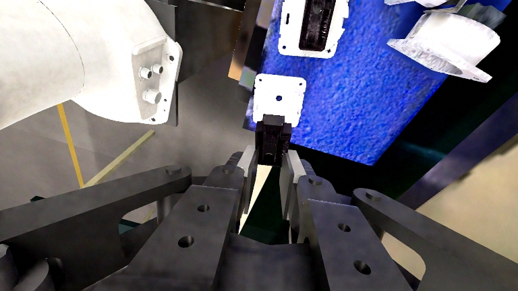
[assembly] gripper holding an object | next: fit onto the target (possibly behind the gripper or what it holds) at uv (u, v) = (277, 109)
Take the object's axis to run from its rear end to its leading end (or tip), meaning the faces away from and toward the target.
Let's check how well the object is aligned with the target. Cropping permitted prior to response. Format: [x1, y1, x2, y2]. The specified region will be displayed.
[200, 30, 350, 180]
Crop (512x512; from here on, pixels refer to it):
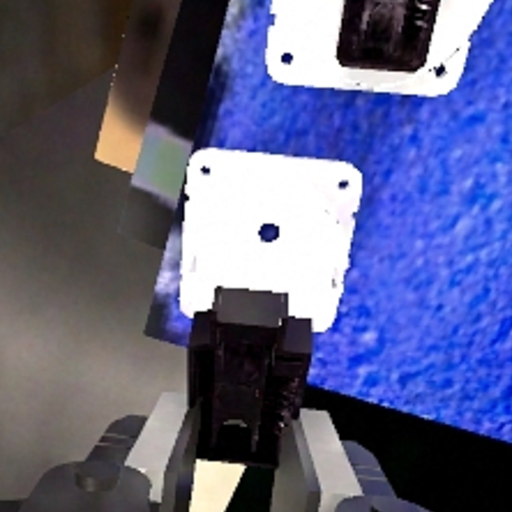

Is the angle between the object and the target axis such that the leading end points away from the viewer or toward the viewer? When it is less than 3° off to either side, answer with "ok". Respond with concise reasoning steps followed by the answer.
If it were straight, the object would be seen about 31° from end-on
It's seen about 47° from end-on
Its rear end leans 47 - 31 = 16° away from the viewer, so its leading end points toward the viewer
=> toward

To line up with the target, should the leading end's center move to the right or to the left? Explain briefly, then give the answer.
Leading end at (247, 368), target at (264, 271)
Gap along the axis ≈ 61.3 mm
Pushed straight on, it lands at (256, 236)
Its miss has a component of 9.4 px to the left
Scale that way ≈ 4.09 px/mm
Offset = 9.4 / 4.09 = 2.3 mm
=> right

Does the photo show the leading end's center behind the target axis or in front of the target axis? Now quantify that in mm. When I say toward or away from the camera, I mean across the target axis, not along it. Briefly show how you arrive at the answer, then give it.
Leading end at (247, 368), target at (264, 271)
Gap along the axis ≈ 61.3 mm
Pushed straight on, it lands at (256, 236)
Its miss has a component of 33.9 px toward the viewer
Scale that way ≈ 3.89 px/mm
Offset = 33.9 / 3.89 = 8.7 mm
=> 8.7 mm in front

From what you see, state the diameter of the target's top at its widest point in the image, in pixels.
168

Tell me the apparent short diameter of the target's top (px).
157

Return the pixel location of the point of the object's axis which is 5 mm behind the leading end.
(244, 392)

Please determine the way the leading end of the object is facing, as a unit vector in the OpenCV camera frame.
[0.12, -0.76, 0.64]

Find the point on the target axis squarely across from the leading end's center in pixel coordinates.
(258, 413)

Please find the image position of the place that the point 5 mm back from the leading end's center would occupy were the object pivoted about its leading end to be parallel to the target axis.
(246, 385)
